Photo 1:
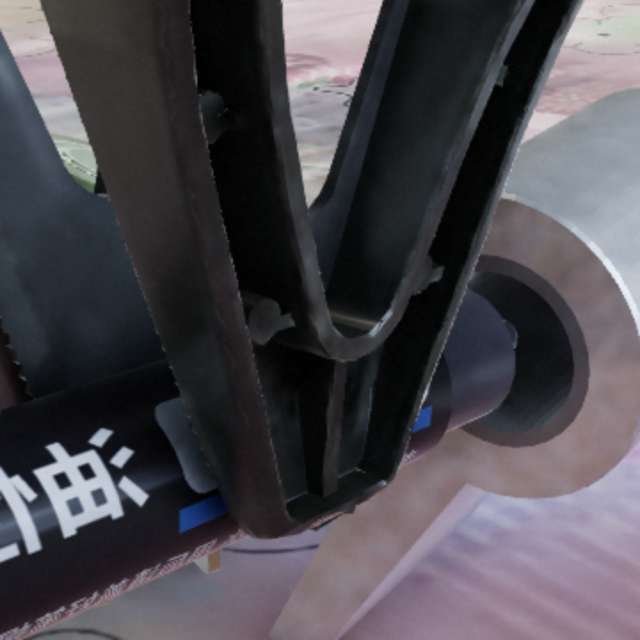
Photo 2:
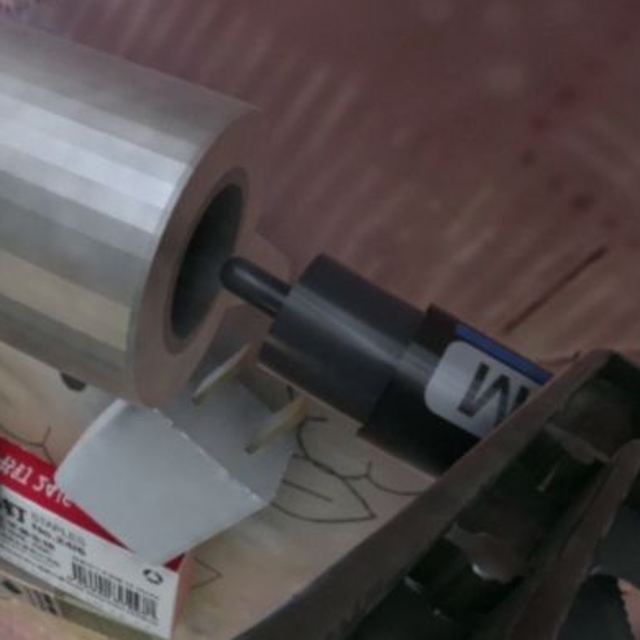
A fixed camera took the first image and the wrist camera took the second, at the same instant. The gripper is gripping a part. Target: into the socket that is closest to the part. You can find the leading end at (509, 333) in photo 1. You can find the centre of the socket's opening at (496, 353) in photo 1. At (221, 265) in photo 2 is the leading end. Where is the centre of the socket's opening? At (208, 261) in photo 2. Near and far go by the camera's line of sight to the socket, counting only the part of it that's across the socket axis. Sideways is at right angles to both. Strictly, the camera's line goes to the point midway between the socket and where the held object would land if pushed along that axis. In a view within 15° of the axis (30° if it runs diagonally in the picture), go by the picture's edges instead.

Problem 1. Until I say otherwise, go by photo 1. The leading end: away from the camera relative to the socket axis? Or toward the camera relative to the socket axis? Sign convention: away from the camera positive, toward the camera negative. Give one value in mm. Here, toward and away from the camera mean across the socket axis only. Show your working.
Photo 1: leading end at (509, 333), socket at (496, 353)
Photo 2: leading end at (221, 265), socket at (208, 261)
Let g be the gap along the axis, d the offset away from photo 1's camera, and s the offset downward in photo 1
s ≈ -0.7 mm
In photo 1 it looks -2.0 mm out along the axis: 0.58 g + 0.81 d = -2.0
In photo 2 it looks 1.3 mm out along the axis: 0.96 g + 0.27 d + 0.05 s = 1.3
Solving: g = 2.6 mm, d = -4.3 mm
Answer: -4.3
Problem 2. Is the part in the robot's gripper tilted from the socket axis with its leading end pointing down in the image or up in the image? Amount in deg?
down, 10°
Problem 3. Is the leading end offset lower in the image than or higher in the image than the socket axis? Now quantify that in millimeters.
higher, 0.7 mm
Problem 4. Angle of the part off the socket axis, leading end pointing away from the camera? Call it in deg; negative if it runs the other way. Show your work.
If it were straight, the part would be seen about 35° from end-on
It's seen about 37° from end-on
Its back end leans 37 - 35 = 2° away from the camera, so its leading end points toward the camera
Answer: -2
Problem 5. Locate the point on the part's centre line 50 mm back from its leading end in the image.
(86, 495)
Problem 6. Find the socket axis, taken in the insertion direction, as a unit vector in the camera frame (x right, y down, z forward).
[0.43, -0.49, 0.76]
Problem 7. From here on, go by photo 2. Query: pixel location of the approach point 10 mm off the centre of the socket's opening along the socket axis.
(301, 297)
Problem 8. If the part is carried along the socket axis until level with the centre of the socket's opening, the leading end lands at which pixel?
(196, 255)
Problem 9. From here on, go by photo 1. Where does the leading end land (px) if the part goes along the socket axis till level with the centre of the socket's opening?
(522, 323)
